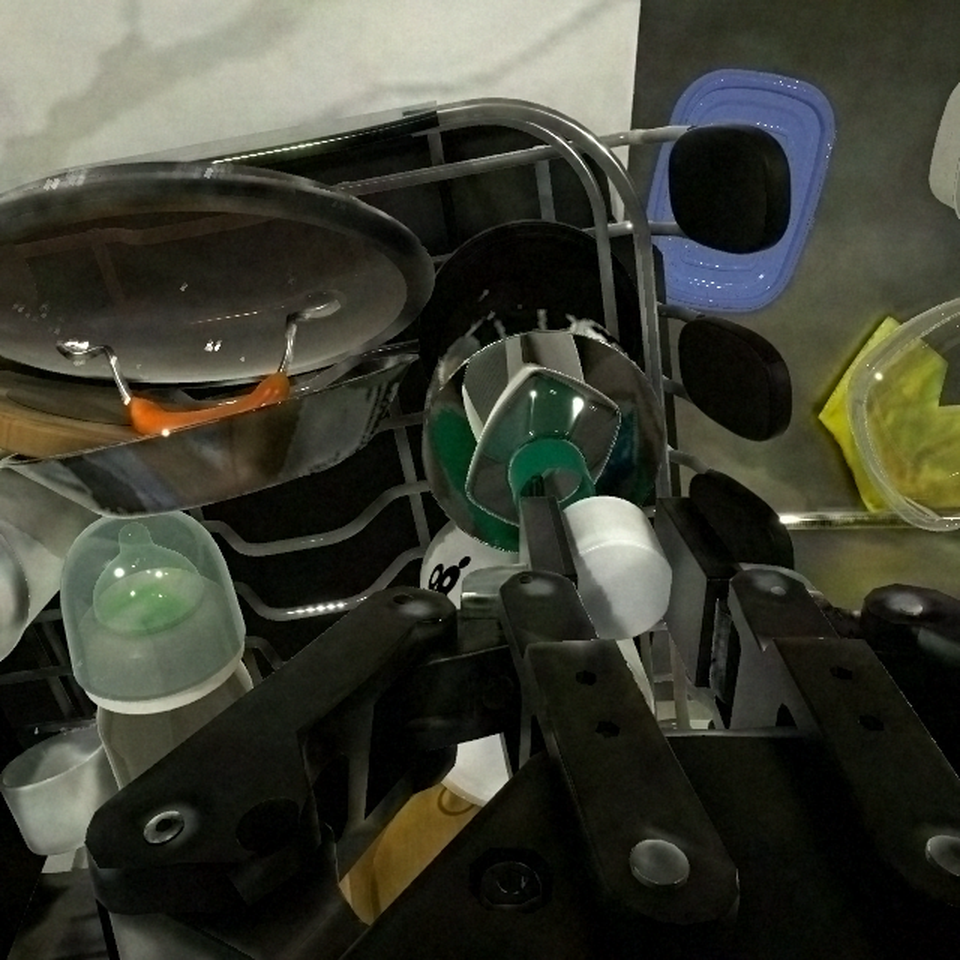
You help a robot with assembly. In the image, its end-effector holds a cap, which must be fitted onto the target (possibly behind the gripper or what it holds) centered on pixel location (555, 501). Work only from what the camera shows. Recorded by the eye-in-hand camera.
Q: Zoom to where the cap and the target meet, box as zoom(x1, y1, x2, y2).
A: zoom(450, 340, 750, 640)
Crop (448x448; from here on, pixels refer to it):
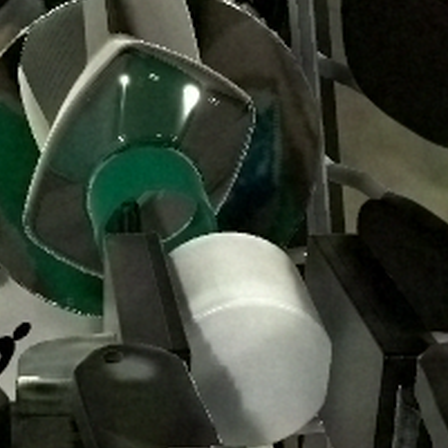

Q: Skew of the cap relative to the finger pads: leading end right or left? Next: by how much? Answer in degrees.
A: Left, 1°

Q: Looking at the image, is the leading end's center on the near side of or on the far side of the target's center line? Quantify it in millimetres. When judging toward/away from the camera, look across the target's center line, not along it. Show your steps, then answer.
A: Leading end at (221, 305), target at (158, 240)
Gap along the axis ≈ 31.6 mm
Pushed straight on, it lands at (188, 208)
Its miss has a component of 21.5 px to the near side
Scale that way ≈ 5.42 px/mm
Offset = 21.5 / 5.42 = 4.0 mm
=> Near side, 4.0 mm
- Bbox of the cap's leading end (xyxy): [138, 231, 304, 375]
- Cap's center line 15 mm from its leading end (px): (242, 365)
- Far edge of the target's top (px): (174, 291)
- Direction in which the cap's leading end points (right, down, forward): [-0.05, -0.44, 0.89]
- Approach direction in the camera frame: [-0.04, -0.43, 0.90]
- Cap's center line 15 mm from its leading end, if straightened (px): (241, 363)
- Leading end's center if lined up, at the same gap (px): (185, 341)
